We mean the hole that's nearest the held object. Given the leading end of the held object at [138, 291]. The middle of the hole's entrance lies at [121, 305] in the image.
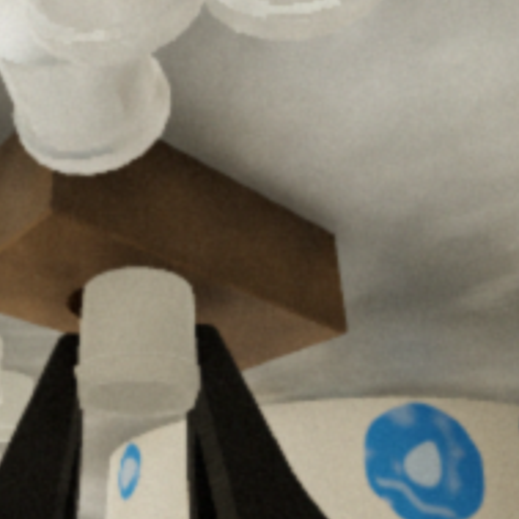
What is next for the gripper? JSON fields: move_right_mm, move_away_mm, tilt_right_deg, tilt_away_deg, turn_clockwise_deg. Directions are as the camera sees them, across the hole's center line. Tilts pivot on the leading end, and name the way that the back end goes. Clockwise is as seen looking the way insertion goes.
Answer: {"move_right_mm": -2.6, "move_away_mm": 9.0, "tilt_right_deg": -1, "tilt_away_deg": 0, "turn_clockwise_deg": 0}
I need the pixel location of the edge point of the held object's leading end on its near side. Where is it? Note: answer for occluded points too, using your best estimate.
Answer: [139, 265]
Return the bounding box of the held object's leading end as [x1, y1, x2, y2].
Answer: [83, 265, 192, 314]
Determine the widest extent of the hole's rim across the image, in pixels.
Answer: 109 px
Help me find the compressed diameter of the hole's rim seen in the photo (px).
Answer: 47 px
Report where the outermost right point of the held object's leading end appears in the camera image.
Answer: [193, 292]
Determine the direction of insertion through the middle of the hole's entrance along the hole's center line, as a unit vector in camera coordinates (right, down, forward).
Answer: [0.00, -0.88, 0.47]
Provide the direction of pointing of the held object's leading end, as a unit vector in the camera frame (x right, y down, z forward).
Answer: [-0.01, -0.88, 0.47]
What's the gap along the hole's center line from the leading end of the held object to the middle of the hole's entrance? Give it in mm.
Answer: 1.8 mm
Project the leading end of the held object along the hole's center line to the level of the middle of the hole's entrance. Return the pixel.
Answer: [138, 281]
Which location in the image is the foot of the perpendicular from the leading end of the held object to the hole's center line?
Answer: [121, 315]
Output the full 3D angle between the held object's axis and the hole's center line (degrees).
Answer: 1°
